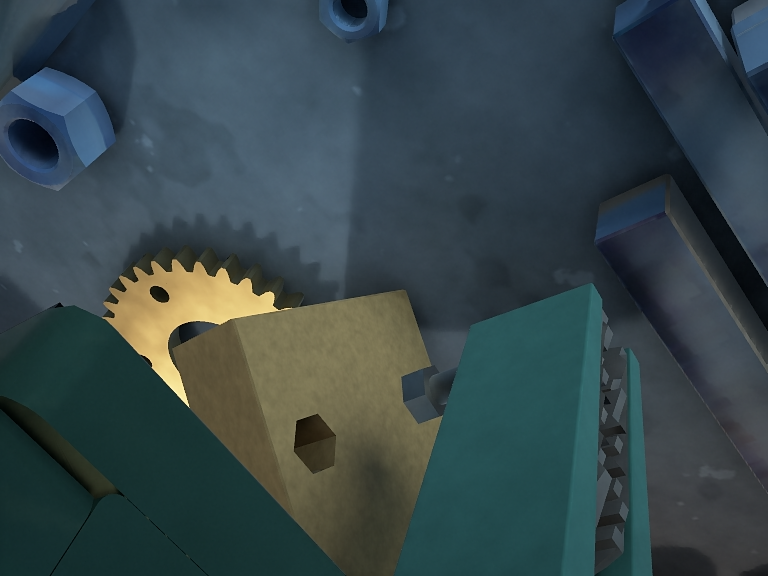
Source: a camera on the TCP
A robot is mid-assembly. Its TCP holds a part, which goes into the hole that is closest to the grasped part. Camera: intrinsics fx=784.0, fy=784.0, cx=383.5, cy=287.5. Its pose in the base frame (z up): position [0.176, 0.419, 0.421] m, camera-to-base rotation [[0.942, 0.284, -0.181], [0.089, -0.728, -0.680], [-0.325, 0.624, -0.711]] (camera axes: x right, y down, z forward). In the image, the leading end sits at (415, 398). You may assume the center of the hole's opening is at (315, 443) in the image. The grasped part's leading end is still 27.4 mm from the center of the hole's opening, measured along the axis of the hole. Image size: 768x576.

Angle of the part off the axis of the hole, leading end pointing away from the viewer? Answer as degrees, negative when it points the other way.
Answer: -11
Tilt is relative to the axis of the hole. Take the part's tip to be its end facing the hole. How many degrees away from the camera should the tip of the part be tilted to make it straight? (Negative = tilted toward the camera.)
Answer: 11°
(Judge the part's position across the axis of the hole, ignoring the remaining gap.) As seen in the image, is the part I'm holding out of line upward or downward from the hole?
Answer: upward
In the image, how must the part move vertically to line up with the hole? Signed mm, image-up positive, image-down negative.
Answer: -2.7 mm
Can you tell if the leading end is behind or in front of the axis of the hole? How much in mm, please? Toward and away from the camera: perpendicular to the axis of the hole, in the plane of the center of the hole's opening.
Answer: behind, 3.4 mm
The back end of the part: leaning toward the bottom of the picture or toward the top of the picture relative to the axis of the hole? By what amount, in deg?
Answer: up, 2°
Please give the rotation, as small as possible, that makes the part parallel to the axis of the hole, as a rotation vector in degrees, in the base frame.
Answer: [7, -7, 5]
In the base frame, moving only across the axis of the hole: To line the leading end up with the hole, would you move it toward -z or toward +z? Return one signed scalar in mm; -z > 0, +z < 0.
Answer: -4.4
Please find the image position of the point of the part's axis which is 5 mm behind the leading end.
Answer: (437, 390)
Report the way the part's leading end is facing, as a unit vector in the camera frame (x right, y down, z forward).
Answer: [-0.82, 0.37, 0.44]
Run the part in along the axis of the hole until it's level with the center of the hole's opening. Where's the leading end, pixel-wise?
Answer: (323, 427)
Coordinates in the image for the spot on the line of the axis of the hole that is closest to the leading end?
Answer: (409, 414)
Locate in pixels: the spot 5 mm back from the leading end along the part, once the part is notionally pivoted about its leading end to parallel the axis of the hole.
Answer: (435, 391)
